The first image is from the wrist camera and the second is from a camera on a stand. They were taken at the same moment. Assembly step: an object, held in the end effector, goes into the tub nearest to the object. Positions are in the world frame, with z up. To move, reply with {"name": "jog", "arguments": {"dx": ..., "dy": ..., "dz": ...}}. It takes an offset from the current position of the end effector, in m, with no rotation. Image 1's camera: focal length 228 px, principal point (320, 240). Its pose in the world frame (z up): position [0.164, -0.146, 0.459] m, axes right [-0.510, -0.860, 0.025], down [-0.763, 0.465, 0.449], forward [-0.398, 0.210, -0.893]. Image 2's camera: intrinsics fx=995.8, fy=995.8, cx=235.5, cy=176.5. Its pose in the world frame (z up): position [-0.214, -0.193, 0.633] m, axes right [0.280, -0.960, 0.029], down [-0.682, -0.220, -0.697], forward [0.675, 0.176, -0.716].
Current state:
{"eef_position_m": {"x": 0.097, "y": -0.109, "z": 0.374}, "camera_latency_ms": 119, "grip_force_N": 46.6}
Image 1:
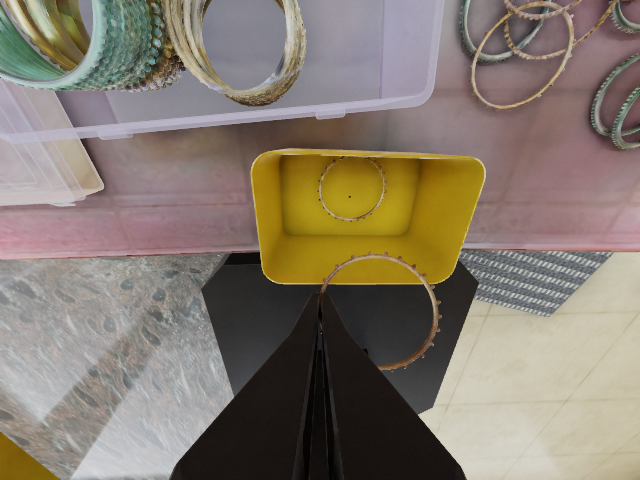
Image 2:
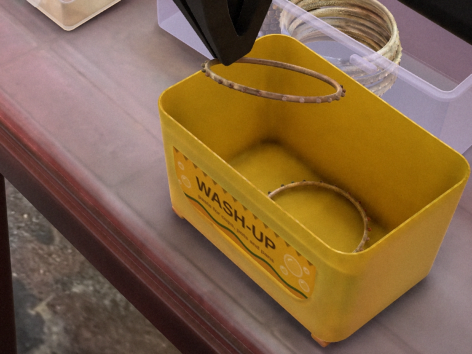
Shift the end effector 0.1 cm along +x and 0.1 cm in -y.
{"name": "jog", "arguments": {"dx": 0.001, "dy": -0.001, "dz": 0.000}}
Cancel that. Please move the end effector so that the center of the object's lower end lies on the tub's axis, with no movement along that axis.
{"name": "jog", "arguments": {"dx": 0.021, "dy": -0.014, "dz": 0.000}}
